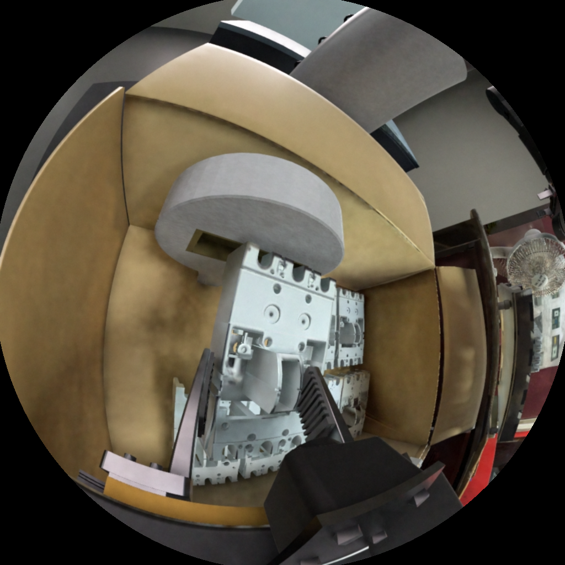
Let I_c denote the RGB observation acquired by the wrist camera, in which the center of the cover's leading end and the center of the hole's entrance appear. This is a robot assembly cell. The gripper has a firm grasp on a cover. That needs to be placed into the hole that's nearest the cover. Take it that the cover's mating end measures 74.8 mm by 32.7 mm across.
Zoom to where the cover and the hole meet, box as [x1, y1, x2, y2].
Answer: [90, 200, 430, 540]
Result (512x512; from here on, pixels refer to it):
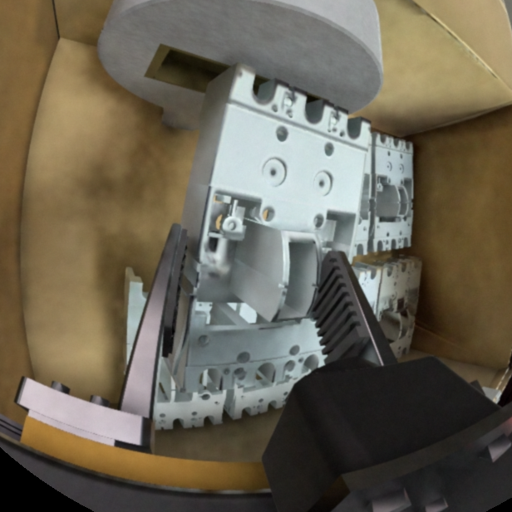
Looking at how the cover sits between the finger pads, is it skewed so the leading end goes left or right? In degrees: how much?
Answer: left, 1 degree
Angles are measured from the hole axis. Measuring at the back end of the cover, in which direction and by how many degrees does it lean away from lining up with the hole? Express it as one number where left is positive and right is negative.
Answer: +6°
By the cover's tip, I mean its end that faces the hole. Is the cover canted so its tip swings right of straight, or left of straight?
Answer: Right
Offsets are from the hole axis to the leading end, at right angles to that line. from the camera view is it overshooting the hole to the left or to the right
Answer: to the right
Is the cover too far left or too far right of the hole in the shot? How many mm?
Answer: Right, 27.4 mm
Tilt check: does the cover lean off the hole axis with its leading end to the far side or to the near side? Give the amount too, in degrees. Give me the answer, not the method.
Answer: near side, 1 degree
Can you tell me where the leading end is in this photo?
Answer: (293, 102)
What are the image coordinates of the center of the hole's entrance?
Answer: (236, 87)
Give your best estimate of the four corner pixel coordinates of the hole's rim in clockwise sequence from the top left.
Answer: (170, 49), (320, 99), (281, 113), (153, 77)
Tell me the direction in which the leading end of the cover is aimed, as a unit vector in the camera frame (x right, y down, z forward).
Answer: [0.17, -0.95, 0.26]
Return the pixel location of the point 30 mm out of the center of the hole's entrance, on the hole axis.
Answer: (229, 148)
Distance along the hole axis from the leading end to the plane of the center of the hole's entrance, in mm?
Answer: 5.3 mm
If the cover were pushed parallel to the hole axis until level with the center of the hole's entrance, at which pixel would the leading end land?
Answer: (293, 91)
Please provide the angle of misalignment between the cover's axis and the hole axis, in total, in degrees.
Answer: 6 degrees
